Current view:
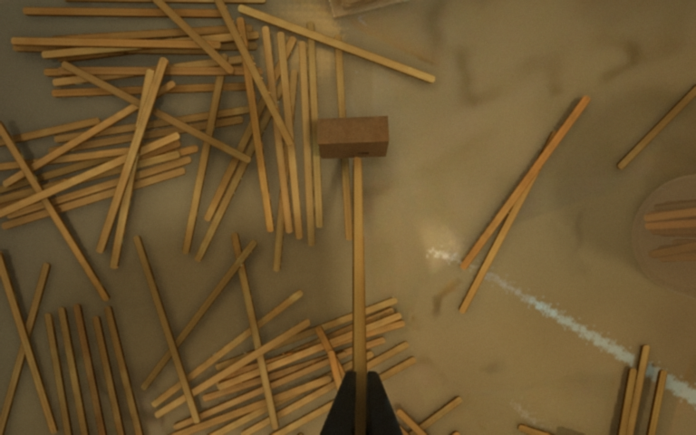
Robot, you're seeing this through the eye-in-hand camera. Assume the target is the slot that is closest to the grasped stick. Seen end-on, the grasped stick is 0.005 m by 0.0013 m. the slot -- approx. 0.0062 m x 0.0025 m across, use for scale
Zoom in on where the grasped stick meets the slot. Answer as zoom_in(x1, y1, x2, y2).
zoom_in(290, 130, 390, 230)
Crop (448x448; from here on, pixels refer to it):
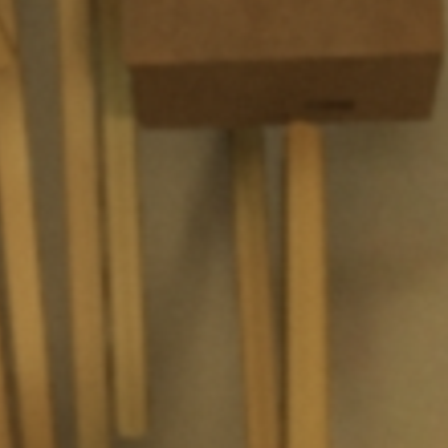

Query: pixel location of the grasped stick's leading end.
[303, 126]

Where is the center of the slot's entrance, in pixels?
[328, 105]

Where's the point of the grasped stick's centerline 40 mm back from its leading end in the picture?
[305, 365]

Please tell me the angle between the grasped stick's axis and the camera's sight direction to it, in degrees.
40.6°

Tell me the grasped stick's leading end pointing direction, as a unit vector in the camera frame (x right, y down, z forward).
[0.01, -0.78, 0.63]

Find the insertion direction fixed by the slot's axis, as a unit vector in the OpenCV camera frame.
[-0.03, -0.97, 0.24]

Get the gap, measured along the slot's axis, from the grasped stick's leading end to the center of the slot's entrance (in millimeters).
3 mm

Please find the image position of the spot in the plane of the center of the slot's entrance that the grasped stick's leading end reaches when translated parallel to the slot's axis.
[302, 107]

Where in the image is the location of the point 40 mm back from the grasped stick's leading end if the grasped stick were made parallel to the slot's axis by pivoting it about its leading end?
[314, 431]

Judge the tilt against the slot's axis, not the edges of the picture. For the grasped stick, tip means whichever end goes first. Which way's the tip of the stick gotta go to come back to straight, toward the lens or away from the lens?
Toward

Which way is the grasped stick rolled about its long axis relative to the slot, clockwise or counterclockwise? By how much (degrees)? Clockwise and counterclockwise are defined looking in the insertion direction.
Unclear from this view: probably between 55.0° clockwise and 6.0° clockwise. I'd look again from closer, or from another side.

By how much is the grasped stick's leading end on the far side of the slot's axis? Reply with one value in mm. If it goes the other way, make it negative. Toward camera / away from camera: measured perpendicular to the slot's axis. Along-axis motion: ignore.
0
